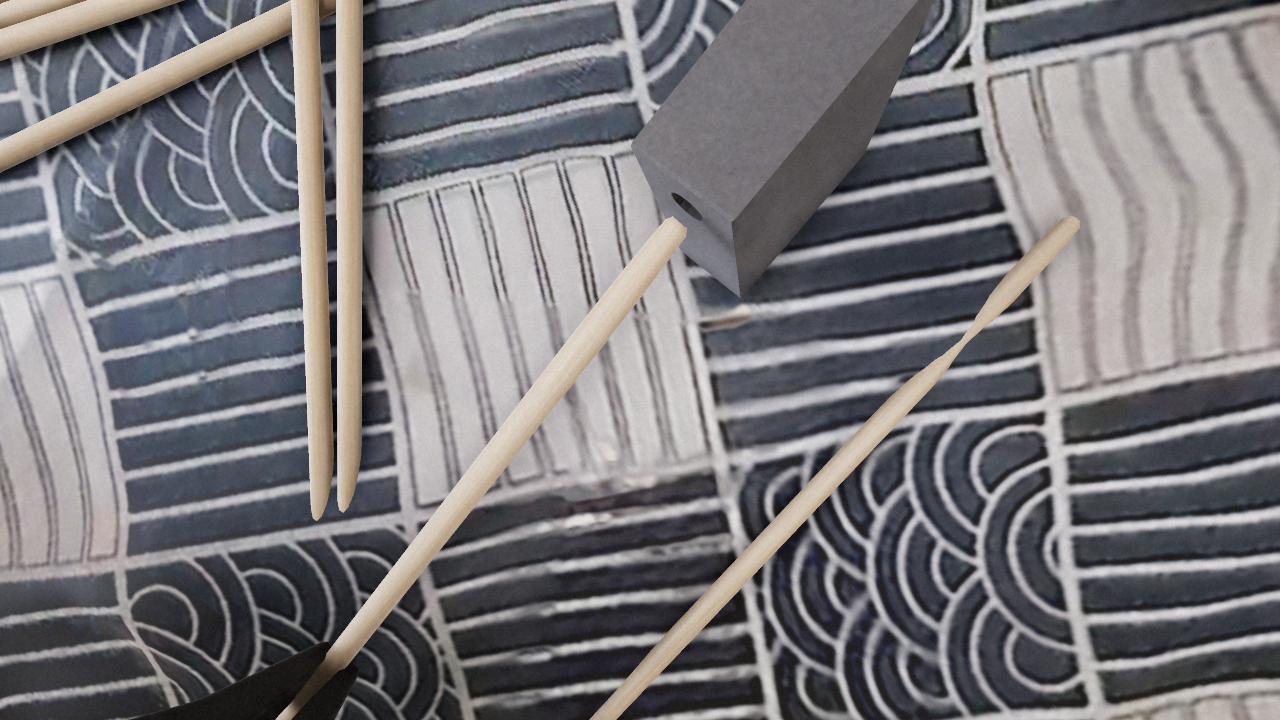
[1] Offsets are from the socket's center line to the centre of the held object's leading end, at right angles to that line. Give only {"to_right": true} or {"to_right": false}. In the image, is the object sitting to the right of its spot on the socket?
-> {"to_right": true}
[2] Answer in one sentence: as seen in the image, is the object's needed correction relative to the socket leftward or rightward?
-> Its needed correction is leftward.
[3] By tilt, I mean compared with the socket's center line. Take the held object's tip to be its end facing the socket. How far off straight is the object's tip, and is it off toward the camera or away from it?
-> 12°, toward the camera
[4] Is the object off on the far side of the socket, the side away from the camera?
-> No
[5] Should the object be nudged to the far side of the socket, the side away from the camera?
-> Yes
